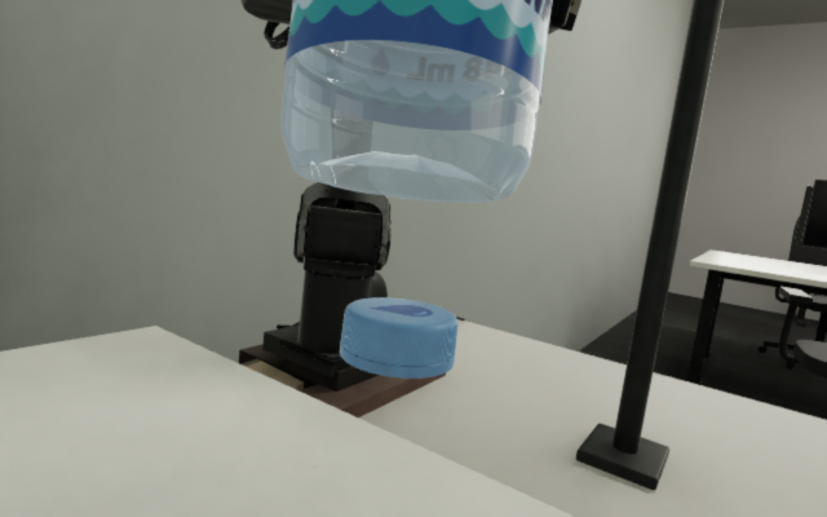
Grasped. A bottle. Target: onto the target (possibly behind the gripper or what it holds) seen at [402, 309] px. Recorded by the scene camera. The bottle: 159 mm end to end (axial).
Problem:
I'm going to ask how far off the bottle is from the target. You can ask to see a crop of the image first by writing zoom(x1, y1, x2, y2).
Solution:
zoom(120, 50, 570, 500)
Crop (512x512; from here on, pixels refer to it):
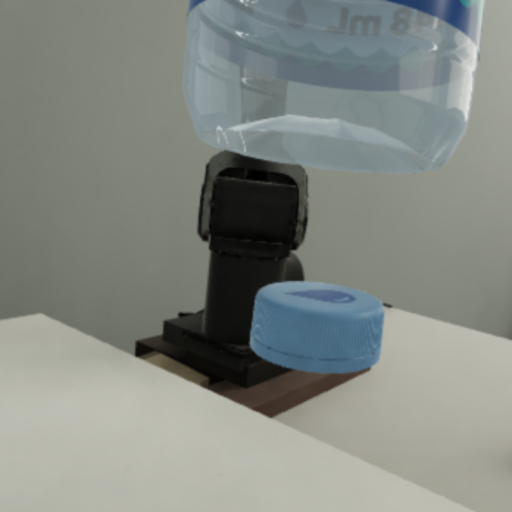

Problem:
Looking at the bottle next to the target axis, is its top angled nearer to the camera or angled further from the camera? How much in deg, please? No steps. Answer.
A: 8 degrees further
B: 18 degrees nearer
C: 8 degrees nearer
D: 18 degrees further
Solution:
A

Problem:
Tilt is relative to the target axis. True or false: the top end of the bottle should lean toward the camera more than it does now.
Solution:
True

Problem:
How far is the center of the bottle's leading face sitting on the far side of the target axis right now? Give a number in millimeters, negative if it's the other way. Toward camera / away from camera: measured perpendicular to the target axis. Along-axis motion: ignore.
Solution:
-2

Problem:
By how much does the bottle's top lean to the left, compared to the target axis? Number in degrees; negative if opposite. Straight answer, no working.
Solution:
0
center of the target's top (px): (321, 295)
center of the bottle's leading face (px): (320, 155)
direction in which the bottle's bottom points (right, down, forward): [-0.12, 0.99, 0.01]
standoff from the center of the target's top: 33 mm
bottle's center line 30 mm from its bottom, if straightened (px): (335, 19)
